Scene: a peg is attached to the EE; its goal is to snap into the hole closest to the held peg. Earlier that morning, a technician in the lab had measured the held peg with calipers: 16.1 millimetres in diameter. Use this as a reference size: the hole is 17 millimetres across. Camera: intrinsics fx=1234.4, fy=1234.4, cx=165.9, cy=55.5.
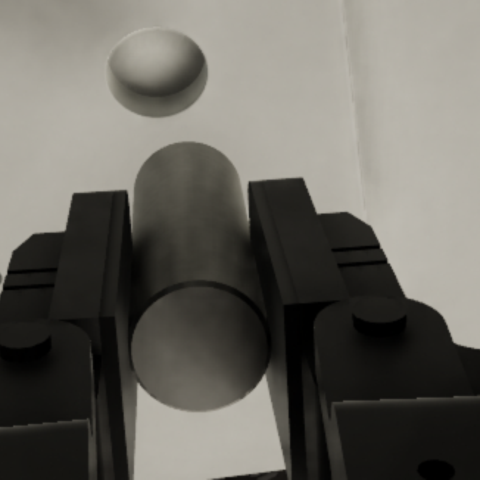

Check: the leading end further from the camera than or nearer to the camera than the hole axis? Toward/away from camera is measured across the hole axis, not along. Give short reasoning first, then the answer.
Leading end at (187, 191), hole at (156, 73)
Gap along the axis ≈ 30.6 mm
Pushed straight in, it lands at (183, 92)
Its miss has a component of 19.7 px further from the camera
Scale that way ≈ 5.14 px/mm
Offset = 19.7 / 5.14 = 3.8 mm
Answer: further
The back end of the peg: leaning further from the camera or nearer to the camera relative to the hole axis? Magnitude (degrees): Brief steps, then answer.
If it were straight, the peg would be seen about 34° from end-on
It's seen about 21° from end-on
Its back end leans 34 - 21 = 13° nearer to the camera, so its leading end points further from the camera
Answer: nearer, 13 degrees
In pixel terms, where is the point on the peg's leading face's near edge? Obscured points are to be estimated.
(186, 140)
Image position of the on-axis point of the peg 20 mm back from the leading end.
(191, 244)
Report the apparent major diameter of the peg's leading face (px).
108 px
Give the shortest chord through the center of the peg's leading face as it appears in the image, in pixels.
101 px
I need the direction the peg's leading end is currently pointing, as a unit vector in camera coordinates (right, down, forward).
[-0.01, -0.25, 0.97]
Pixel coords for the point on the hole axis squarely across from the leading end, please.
(157, 170)
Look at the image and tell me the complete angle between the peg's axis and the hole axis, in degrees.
13 degrees
